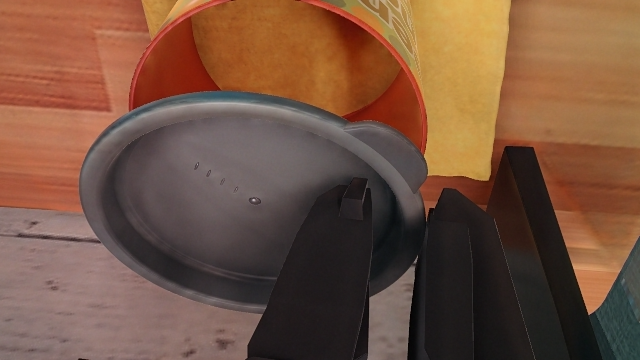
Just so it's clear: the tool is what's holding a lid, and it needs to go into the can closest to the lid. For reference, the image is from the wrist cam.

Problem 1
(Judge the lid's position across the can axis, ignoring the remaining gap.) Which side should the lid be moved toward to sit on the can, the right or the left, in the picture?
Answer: right

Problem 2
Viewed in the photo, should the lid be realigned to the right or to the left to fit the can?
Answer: Right

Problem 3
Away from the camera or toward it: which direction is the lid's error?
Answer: Away from the camera.

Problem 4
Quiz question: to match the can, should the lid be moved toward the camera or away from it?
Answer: Toward it

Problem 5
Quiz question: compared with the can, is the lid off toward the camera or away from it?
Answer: Away from it

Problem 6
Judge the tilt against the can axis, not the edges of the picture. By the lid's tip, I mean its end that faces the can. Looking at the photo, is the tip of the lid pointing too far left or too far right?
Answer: It's pointing too far left.

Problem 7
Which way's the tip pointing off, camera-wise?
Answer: Toward the camera.

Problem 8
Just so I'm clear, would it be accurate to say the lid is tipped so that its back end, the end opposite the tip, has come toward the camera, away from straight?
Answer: No

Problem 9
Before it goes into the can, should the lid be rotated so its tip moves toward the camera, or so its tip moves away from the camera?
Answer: It should be rotated so its tip moves away from the camera.
